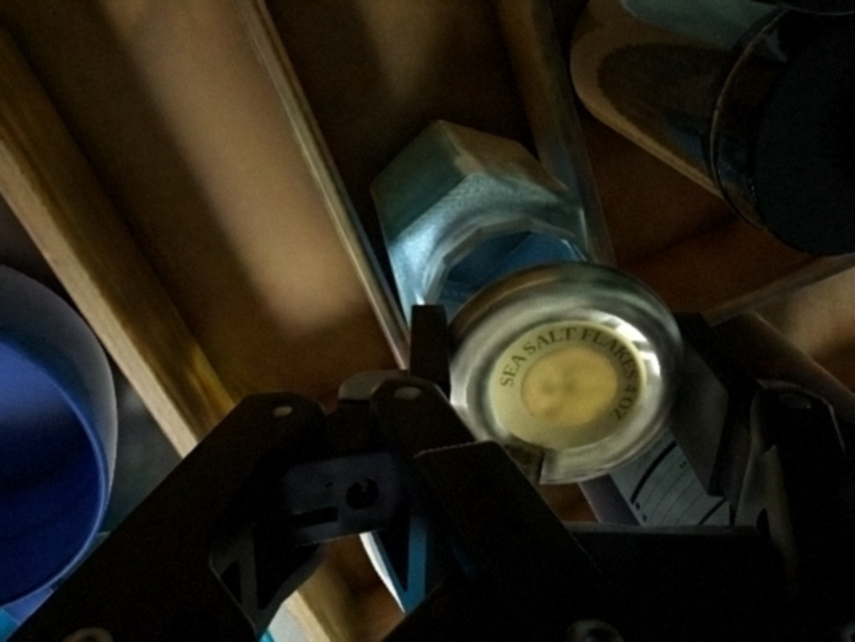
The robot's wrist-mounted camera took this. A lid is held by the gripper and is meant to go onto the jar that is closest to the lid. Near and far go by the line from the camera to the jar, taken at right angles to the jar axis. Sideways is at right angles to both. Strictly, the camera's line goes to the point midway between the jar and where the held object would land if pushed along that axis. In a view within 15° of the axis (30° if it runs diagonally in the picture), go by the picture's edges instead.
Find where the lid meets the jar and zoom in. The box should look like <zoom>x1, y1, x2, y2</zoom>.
<zoom>370, 90, 750, 470</zoom>
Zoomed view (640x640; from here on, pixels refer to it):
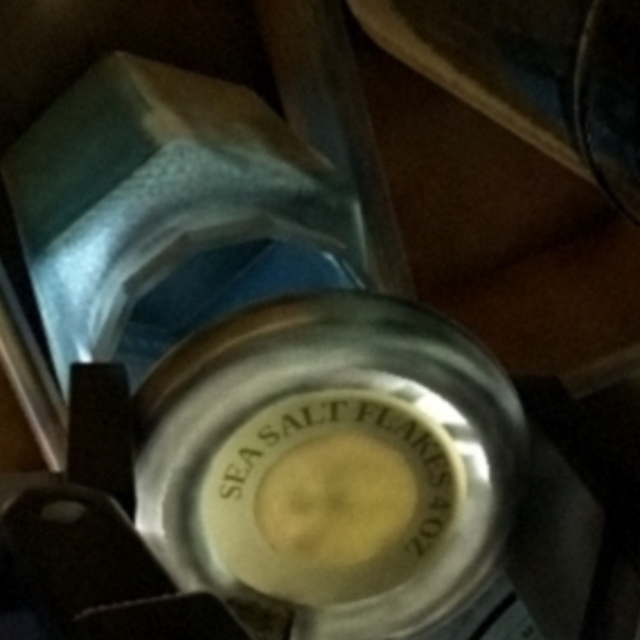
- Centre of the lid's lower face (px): [315, 474]
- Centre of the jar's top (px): [248, 372]
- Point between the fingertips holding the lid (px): [299, 431]
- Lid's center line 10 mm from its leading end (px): [330, 523]
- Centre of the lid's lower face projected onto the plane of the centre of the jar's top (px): [251, 373]
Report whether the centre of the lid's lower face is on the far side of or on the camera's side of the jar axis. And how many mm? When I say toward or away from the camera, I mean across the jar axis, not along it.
0.3 mm to the far side
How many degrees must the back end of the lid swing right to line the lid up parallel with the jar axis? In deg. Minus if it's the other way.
9
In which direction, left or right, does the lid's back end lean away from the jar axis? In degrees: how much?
9° left
